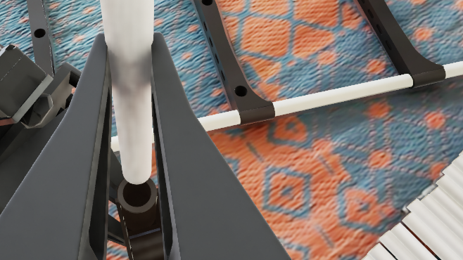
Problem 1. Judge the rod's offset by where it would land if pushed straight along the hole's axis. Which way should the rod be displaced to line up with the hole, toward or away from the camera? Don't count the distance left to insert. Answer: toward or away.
toward
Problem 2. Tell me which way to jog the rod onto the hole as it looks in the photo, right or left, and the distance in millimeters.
Left, 1 millimeter
